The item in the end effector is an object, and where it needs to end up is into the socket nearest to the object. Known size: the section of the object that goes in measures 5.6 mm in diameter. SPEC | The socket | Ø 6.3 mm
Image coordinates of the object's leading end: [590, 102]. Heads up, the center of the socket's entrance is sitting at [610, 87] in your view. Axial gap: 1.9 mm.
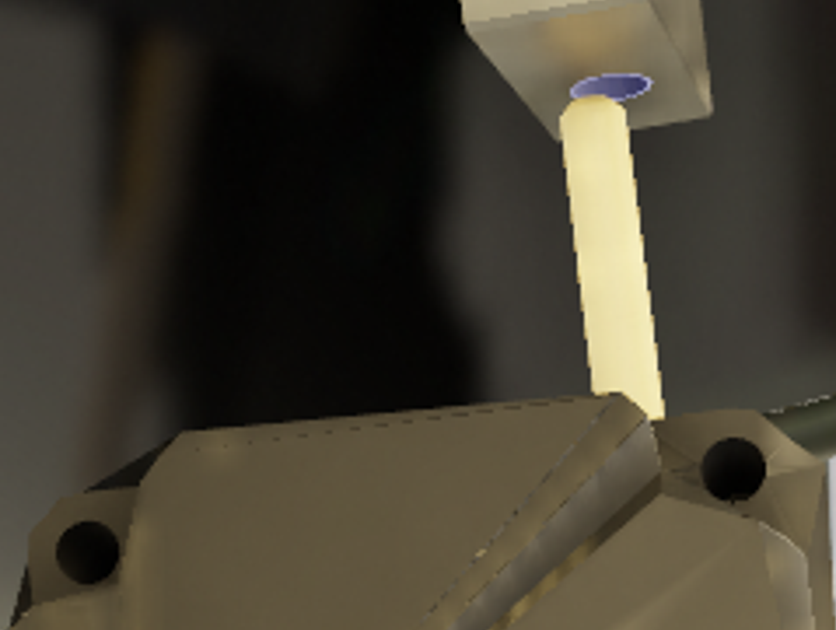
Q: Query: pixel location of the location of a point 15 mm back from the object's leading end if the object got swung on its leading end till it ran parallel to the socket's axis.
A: [614, 294]

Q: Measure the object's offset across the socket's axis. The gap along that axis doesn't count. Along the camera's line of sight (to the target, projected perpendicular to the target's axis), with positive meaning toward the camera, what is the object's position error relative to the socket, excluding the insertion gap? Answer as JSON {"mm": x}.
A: {"mm": 3}

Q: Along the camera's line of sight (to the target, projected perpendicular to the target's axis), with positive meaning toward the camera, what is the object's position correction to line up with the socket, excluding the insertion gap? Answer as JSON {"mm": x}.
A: {"mm": -3}

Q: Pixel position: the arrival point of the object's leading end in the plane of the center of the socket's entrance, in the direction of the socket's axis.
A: [587, 77]

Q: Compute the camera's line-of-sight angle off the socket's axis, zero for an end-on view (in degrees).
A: 74°

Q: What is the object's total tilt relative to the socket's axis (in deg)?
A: 0°
